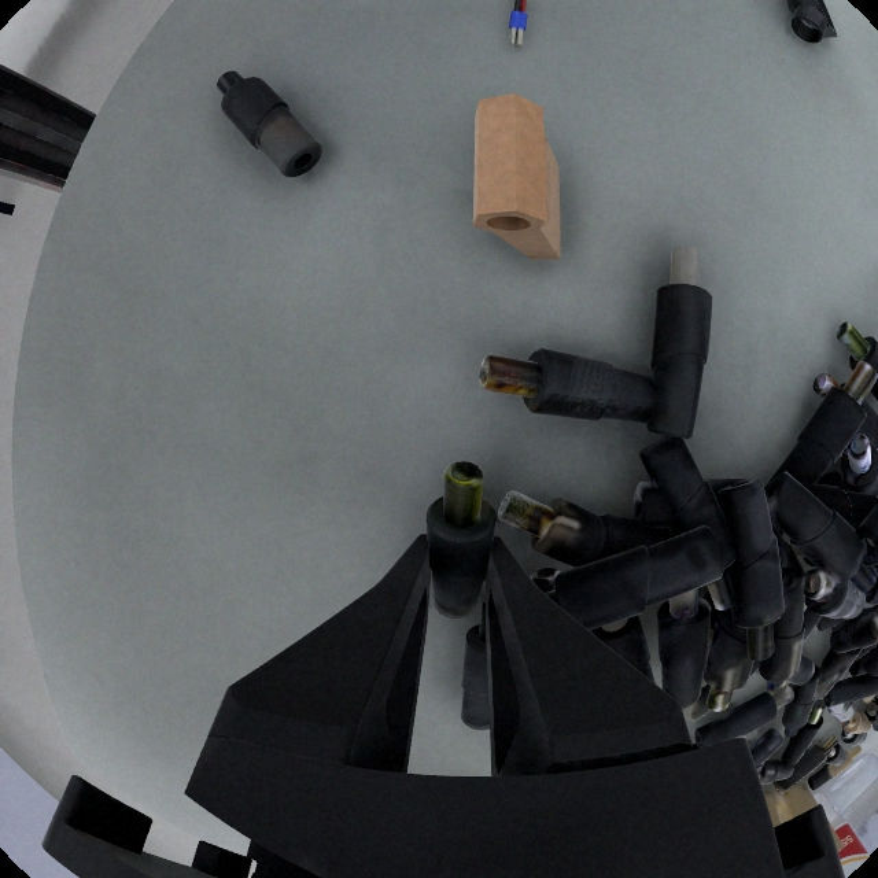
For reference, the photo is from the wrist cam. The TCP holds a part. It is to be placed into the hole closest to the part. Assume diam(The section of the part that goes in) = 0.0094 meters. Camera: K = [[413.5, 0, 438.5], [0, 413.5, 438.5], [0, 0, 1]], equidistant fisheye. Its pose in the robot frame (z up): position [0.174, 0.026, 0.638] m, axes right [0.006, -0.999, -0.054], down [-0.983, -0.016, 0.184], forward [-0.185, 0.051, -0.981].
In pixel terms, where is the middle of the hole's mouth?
[508, 223]
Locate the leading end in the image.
[463, 472]
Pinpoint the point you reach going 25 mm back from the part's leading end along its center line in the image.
[460, 541]
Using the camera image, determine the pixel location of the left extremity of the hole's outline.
[486, 222]
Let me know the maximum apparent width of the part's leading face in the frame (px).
41 px
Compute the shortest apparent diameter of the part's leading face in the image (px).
27 px
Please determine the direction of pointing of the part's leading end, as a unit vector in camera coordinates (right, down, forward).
[0.00, -0.80, -0.60]
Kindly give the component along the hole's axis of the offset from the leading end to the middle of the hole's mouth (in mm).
57.0 mm
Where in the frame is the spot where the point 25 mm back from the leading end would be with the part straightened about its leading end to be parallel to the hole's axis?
[458, 569]
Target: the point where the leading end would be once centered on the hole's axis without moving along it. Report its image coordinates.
[498, 475]
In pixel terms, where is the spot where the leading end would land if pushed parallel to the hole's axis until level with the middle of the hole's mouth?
[473, 223]
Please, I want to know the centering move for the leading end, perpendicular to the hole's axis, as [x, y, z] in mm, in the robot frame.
[-0.2, -7.8, 1.0]
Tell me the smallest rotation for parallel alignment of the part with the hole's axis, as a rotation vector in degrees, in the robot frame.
[1, 26, 0]
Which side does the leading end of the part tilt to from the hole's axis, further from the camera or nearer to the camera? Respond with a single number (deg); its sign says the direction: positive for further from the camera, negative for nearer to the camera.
-26
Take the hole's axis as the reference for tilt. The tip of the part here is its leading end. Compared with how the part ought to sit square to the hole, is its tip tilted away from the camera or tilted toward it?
Toward it
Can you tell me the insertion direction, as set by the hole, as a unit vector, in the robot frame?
[1.00, -0.03, 0.00]
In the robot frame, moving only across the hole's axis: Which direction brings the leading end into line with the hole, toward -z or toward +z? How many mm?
+z, 1.0 mm
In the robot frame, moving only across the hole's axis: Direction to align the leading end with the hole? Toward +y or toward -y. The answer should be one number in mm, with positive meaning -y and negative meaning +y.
7.8
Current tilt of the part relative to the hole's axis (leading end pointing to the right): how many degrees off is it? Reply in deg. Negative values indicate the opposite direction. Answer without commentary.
1
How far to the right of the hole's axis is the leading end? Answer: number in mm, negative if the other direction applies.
-7.8
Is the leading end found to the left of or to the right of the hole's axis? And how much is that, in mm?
left, 7.8 mm
